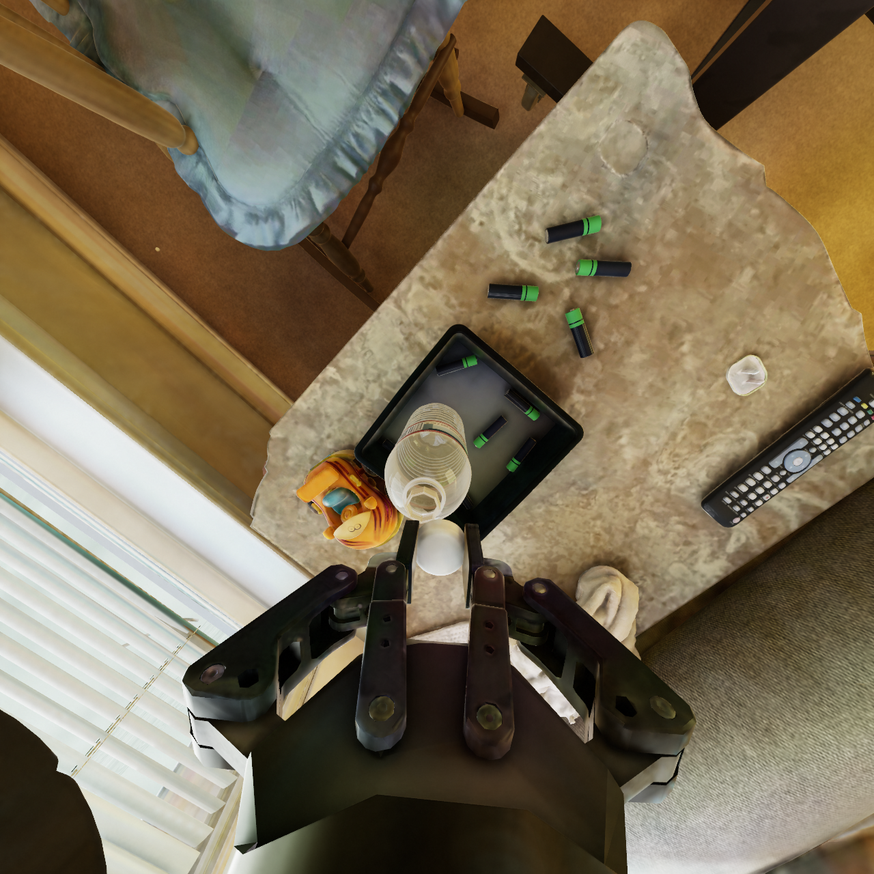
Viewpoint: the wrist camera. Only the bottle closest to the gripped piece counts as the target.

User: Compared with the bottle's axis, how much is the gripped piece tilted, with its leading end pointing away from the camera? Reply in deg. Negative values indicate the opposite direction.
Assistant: 2
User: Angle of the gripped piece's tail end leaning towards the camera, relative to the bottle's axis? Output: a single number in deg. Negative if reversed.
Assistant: 2
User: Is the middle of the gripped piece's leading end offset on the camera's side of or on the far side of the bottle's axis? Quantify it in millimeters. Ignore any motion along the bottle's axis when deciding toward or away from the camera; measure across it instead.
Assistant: Far side, 2.3 mm
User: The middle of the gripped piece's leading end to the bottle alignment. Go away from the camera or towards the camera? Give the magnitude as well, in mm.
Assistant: Towards, 2.3 mm
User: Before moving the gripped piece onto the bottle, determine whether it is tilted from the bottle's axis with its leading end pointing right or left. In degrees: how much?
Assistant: 0°
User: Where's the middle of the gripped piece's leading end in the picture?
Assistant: x=440, y=542
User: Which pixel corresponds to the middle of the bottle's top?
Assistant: x=422, y=507
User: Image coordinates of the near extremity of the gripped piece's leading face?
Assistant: x=442, y=519
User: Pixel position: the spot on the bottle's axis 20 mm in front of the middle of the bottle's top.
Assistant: x=419, y=525
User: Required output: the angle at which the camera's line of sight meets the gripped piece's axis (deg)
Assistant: 31°
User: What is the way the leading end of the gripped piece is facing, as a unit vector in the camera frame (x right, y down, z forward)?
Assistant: [0.03, -0.25, 0.97]
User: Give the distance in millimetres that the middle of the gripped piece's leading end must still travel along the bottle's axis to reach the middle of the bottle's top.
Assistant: 30.9 mm
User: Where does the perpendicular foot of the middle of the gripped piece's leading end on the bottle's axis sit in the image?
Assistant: x=417, y=535
